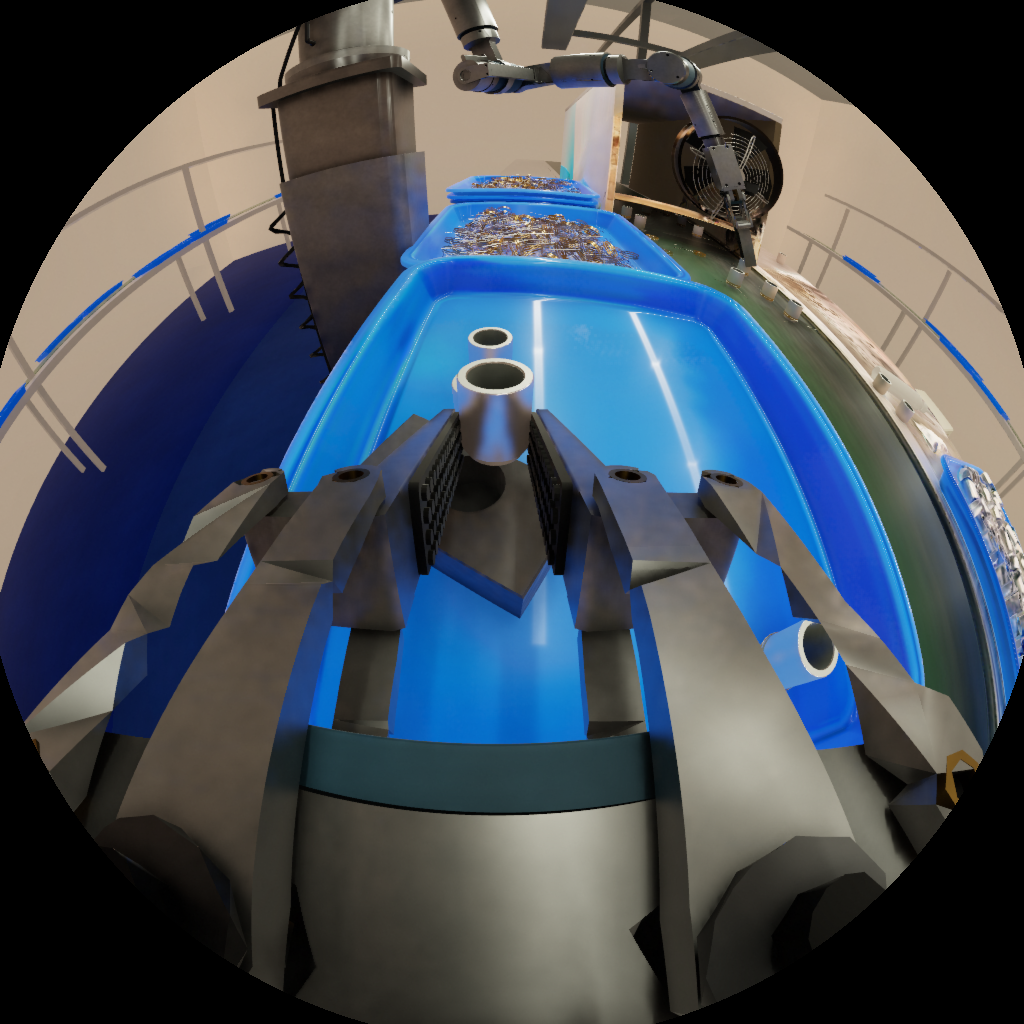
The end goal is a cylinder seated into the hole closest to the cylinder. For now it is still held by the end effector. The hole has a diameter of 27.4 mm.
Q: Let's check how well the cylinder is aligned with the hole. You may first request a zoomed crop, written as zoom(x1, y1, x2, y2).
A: zoom(360, 320, 610, 570)
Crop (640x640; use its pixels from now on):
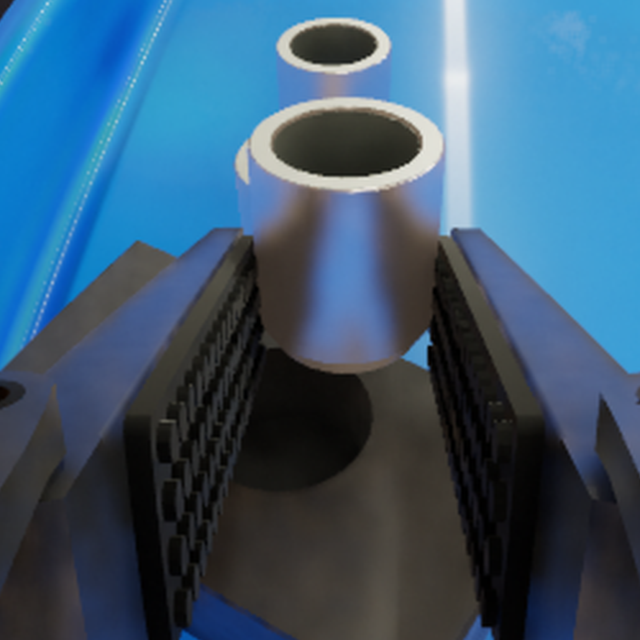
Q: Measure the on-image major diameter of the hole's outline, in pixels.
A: 182
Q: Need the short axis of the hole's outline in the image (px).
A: 143
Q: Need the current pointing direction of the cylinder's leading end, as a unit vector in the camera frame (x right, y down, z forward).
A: [-0.03, 0.64, 0.77]
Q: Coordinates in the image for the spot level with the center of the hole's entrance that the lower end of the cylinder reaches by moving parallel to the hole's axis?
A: [347, 377]
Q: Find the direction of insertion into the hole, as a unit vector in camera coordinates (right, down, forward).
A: [-0.03, 0.54, 0.84]
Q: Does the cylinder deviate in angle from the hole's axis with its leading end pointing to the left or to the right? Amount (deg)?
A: 0.7° left
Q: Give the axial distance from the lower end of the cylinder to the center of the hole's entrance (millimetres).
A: 11.7
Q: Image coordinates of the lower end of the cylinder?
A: [346, 326]
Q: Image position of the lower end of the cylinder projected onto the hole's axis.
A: [276, 364]
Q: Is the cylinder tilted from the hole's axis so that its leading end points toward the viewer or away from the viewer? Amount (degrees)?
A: 6.9° toward
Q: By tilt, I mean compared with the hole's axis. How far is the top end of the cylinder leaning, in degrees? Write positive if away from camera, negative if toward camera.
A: +6.9°
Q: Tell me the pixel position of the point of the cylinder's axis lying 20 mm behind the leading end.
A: [346, 211]
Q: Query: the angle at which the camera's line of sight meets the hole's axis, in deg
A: 37.8
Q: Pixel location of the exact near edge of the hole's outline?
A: [284, 491]
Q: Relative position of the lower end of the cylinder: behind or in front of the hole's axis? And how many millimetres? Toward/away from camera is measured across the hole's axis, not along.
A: 6.7 mm behind
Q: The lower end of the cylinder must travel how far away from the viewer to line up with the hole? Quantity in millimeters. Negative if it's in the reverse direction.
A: -6.7
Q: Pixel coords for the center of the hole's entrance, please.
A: [281, 415]
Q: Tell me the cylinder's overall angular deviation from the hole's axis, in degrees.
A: 7.0
